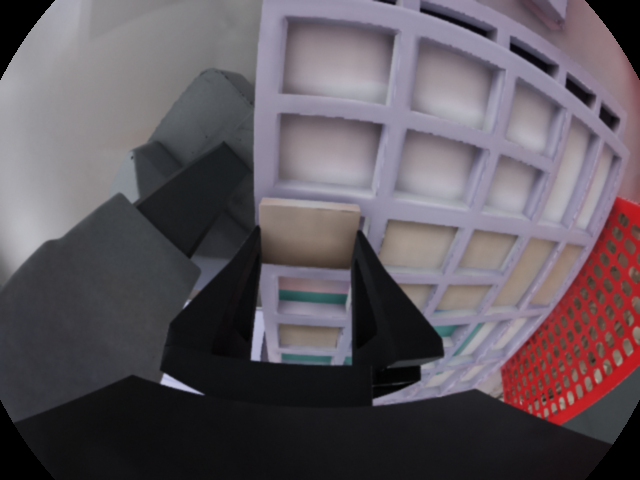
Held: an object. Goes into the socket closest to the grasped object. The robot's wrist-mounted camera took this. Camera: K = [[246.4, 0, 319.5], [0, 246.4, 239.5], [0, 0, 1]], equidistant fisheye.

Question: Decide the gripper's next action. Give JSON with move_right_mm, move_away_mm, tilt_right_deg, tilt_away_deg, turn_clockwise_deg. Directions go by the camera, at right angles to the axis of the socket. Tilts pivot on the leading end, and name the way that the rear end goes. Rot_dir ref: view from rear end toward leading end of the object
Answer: {"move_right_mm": 7.1, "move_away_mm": 10.7, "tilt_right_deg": 0, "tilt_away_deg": 3, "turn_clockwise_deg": 0}
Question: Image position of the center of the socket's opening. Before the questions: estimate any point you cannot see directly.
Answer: [319, 242]
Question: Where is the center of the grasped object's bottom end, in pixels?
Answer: [308, 230]
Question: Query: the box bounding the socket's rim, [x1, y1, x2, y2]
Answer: [273, 209, 371, 271]
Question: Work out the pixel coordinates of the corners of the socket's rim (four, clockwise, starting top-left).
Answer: [273, 209], [371, 217], [359, 271], [274, 265]
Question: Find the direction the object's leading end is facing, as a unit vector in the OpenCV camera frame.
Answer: [-0.01, -0.51, 0.86]
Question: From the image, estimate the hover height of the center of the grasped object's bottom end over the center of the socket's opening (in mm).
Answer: 3.9
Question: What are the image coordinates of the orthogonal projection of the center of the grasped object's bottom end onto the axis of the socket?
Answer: [319, 246]
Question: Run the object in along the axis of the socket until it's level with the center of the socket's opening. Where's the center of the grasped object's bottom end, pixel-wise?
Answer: [308, 227]
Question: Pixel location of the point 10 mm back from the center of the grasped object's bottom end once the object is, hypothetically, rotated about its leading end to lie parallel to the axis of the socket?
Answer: [307, 240]
